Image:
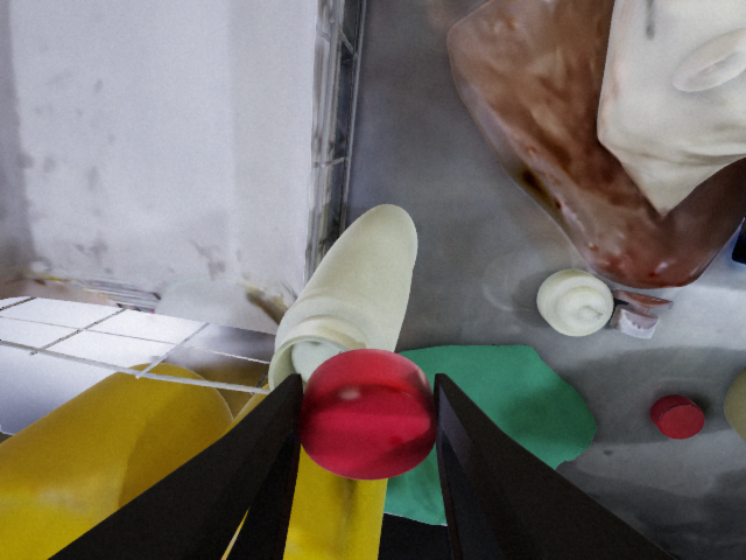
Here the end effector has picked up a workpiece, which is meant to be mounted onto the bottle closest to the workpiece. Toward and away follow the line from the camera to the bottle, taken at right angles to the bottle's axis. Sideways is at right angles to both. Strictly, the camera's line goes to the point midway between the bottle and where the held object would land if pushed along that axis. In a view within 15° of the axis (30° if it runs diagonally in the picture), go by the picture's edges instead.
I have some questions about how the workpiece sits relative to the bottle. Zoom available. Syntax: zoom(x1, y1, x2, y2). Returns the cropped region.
zoom(210, 100, 610, 500)
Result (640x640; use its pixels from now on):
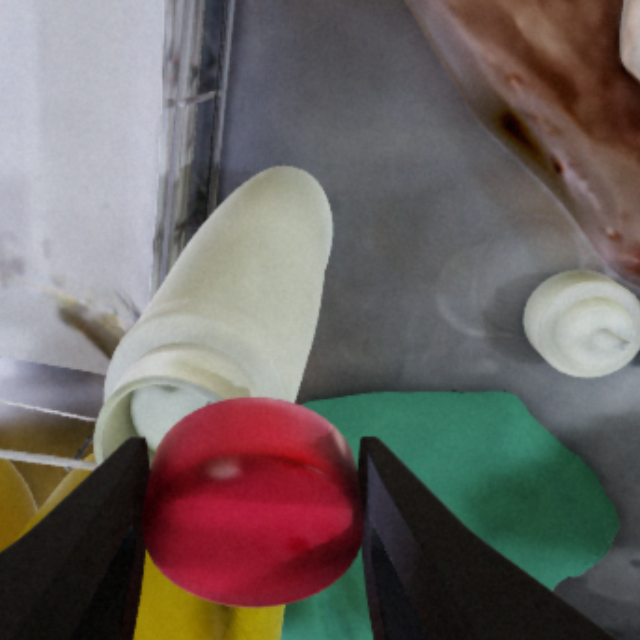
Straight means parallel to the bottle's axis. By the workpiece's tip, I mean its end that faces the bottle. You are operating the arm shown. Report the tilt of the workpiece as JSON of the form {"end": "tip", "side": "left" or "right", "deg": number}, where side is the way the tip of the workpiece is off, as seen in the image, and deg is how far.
{"end": "tip", "side": "left", "deg": 11}
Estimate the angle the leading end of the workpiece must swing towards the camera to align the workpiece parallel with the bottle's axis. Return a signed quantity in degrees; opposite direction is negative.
-9
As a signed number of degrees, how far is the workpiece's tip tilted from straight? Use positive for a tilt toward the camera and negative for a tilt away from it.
+9°
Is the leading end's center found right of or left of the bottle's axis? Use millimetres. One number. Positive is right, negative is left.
+17.2
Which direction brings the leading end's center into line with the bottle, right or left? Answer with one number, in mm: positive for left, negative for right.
+17.2
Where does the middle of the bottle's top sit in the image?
(169, 451)
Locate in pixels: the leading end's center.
(253, 478)
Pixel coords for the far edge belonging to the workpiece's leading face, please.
(221, 545)
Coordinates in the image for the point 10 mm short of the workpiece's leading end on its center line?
(253, 521)
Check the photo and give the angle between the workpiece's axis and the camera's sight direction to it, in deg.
45 degrees
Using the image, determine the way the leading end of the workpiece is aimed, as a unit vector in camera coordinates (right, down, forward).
[0.00, -0.45, 0.89]
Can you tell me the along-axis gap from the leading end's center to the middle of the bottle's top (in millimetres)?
7.0 mm
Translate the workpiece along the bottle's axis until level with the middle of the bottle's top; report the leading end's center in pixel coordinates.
(258, 458)
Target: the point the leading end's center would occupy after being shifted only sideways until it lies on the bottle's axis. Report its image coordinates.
(159, 470)
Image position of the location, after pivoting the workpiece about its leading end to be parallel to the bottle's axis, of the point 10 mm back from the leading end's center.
(245, 511)
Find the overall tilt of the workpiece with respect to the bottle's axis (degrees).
14 degrees
